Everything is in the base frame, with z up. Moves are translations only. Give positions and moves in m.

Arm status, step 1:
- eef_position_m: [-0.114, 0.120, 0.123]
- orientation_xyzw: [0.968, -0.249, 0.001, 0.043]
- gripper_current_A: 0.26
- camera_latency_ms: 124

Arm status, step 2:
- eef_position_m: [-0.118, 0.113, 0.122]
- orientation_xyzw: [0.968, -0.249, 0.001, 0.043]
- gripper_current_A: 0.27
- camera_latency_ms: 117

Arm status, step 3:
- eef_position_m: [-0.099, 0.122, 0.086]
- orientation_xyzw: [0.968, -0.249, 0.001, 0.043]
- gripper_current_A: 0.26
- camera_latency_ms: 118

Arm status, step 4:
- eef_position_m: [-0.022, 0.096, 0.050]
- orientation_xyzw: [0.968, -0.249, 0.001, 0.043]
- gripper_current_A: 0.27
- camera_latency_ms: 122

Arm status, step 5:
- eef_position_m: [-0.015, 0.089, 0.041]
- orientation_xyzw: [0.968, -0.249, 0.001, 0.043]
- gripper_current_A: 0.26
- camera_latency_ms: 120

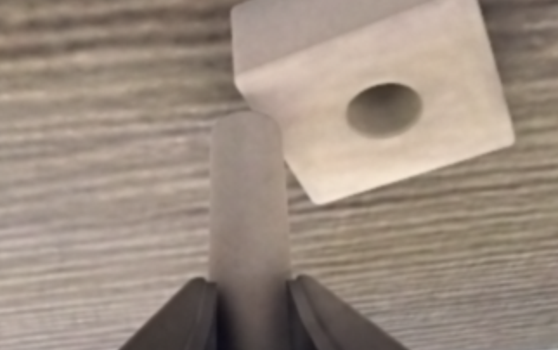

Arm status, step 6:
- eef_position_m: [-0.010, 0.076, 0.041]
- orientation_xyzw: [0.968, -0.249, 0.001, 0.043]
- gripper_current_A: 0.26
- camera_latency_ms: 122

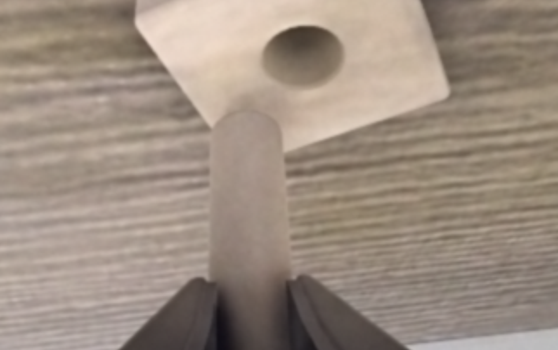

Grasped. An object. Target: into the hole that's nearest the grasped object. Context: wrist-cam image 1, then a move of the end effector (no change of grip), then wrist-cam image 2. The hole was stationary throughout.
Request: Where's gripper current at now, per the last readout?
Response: 0.26 A
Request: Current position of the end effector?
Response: [-0.010, 0.076, 0.041]
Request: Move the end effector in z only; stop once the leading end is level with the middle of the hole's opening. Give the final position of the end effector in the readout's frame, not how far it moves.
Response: [-0.010, 0.076, 0.038]
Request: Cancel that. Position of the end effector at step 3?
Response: [-0.099, 0.122, 0.086]
